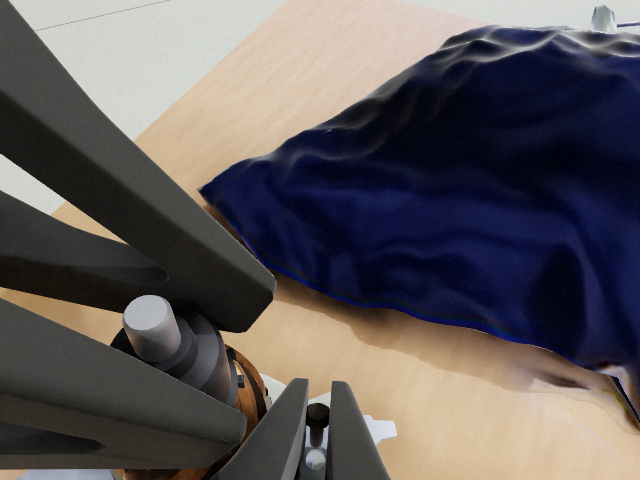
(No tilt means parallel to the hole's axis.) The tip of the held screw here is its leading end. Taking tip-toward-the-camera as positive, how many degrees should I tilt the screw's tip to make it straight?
-16 degrees
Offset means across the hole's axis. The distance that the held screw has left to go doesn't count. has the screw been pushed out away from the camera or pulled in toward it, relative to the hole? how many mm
pushed out away from the camera, 2 mm
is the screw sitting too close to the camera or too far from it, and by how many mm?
too far from the camera, 2 mm
